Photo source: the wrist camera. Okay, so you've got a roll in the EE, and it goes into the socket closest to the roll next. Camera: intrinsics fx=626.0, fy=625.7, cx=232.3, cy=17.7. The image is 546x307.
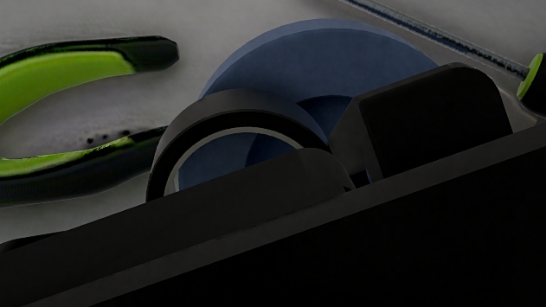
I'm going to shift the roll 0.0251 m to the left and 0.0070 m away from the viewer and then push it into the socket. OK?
Not yet. That move goes the wrong way. Tilt the roll's back end 3.8 degrees to the left and 2.5 degrees toward the viewer, pivoting on its leading end. Move the roll 0.0251 m to the right and 0.0070 m away from the viewer. Then push it straight in.
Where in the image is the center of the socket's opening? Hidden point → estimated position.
[332, 181]
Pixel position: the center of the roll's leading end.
[243, 174]
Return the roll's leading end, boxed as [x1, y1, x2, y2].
[152, 88, 332, 256]
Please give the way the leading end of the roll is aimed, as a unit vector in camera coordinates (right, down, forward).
[-0.02, -0.19, 0.98]
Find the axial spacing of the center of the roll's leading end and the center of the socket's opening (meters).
0.0065
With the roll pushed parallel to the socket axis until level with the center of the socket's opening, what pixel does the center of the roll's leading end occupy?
[243, 165]
